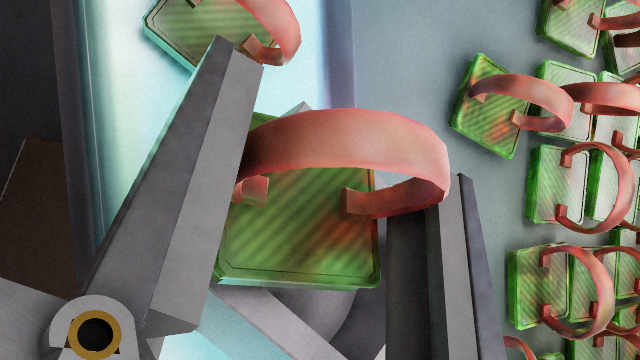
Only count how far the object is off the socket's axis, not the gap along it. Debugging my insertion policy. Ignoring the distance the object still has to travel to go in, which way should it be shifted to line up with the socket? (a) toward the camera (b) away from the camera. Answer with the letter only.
b
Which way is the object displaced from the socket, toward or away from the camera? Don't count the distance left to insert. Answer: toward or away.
toward
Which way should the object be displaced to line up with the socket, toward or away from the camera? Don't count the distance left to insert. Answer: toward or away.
away
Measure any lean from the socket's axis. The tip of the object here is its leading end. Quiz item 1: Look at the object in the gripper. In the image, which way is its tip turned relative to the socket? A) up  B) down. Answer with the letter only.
B
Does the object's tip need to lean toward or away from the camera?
It needs to lean toward the camera.
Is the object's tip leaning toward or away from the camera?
It's leaning away from the camera.
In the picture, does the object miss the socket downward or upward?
It misses upward in the picture.
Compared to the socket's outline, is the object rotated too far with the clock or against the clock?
against
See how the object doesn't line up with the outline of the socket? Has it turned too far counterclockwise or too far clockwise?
counterclockwise
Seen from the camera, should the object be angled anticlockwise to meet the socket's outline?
No
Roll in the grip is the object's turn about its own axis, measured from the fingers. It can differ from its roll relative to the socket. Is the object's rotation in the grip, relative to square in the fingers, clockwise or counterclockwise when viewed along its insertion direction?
Counterclockwise
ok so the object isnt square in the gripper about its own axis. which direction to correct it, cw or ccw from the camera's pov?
cw
